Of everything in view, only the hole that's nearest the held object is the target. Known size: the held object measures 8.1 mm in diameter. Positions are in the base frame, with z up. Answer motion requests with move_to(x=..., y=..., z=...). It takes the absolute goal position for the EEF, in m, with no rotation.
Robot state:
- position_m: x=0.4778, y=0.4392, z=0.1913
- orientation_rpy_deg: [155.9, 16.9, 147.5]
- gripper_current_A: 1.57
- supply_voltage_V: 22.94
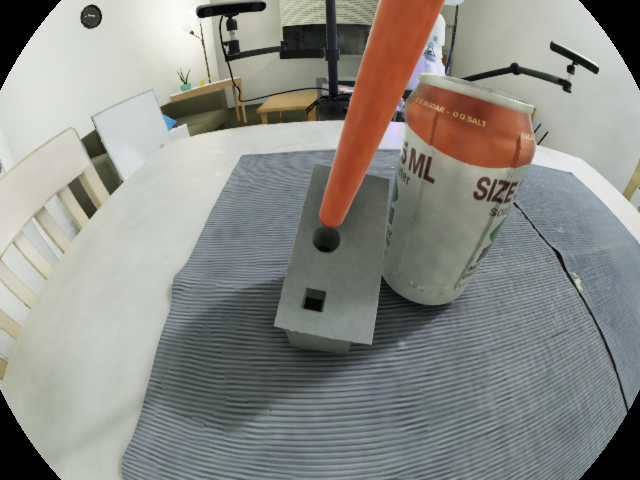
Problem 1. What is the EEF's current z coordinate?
0.1913
